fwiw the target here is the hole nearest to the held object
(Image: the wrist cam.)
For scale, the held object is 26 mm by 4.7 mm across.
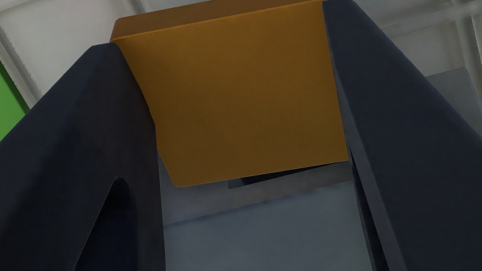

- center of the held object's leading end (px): (266, 162)
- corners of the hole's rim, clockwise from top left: (228, 156), (407, 110), (416, 143), (227, 189)
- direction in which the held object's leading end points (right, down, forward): [0.20, 0.74, 0.64]
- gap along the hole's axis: 4.7 mm
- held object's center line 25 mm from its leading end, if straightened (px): (193, 24)

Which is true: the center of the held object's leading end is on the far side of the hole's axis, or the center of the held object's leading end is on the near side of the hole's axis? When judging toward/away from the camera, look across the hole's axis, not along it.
near side

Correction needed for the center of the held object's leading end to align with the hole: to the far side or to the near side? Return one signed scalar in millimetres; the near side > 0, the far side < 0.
-2.4

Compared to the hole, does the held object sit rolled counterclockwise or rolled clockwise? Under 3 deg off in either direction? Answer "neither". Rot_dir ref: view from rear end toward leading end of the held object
neither

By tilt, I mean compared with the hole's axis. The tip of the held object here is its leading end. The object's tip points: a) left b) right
a

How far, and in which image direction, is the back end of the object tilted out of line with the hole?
7° to the right

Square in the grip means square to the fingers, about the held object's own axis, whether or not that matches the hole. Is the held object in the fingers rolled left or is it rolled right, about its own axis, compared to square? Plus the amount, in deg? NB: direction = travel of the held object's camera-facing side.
left, 1 deg
